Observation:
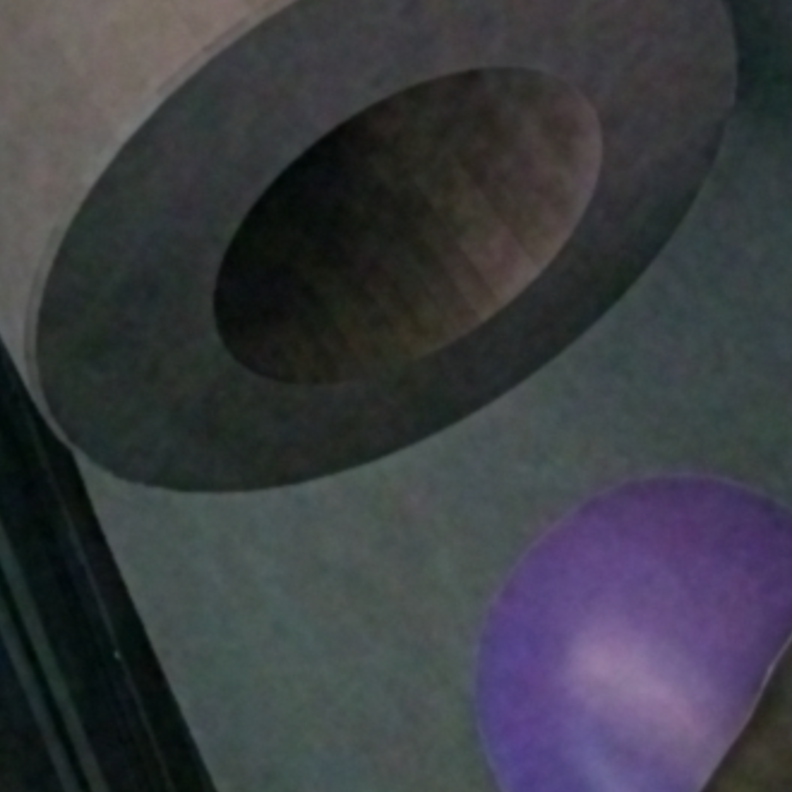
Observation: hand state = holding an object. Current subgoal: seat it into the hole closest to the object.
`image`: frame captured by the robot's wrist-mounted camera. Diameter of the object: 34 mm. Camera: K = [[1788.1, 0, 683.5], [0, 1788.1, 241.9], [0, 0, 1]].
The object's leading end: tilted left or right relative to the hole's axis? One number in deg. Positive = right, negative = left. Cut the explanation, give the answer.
-10
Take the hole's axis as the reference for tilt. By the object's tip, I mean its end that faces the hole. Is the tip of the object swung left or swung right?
It's swung left.
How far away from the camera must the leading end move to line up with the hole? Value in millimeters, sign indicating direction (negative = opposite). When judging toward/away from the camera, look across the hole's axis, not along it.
-17.9
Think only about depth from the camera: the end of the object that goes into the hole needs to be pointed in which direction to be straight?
Away from the camera
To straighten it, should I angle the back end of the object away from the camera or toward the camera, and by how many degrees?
Toward the camera, 5 degrees
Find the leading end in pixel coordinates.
(548, 544)
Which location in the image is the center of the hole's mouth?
(417, 234)
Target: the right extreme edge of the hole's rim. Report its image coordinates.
(596, 115)
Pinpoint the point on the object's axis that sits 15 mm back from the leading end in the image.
(669, 668)
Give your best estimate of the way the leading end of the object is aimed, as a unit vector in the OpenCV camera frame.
[-0.69, -0.62, 0.37]
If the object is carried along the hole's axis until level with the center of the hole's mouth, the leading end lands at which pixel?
(425, 360)
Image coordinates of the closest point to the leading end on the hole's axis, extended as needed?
(553, 429)
